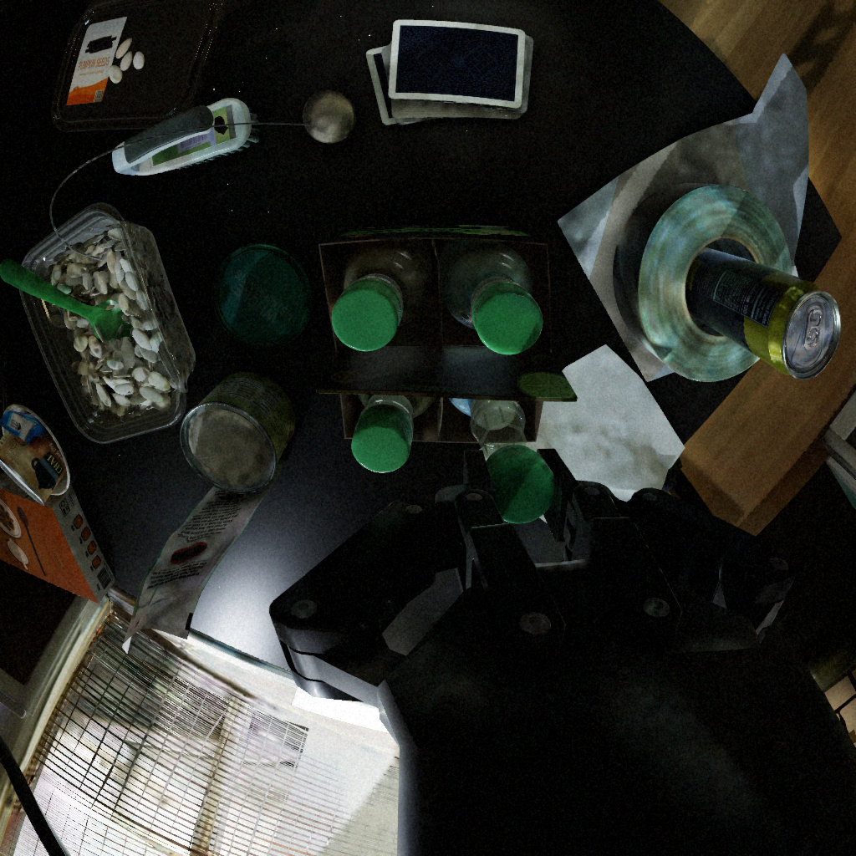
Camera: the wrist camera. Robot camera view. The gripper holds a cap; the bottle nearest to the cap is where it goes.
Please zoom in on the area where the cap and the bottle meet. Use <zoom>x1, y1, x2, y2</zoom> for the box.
<zoom>430, 380, 570, 520</zoom>
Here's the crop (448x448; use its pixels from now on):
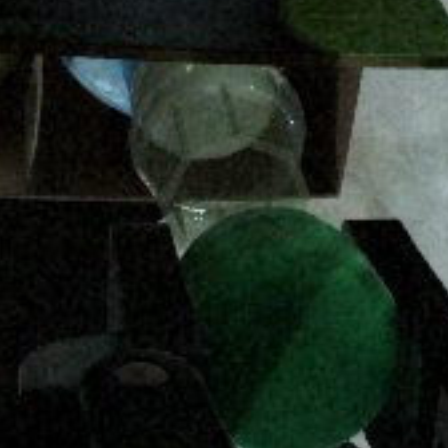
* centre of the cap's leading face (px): (266,305)
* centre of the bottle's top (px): (235,201)
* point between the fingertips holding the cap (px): (251,291)
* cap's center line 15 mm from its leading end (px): (291,348)
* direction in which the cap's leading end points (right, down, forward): [0.00, -0.22, 0.98]
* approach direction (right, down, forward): [0.01, -0.50, 0.86]
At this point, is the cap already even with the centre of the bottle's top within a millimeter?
no
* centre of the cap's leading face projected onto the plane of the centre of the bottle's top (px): (242,211)
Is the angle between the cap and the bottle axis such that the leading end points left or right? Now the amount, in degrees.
left, 6°
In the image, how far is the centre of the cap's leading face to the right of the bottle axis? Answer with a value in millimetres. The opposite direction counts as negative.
0.6
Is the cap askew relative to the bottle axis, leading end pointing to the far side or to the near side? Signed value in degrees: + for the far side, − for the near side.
17
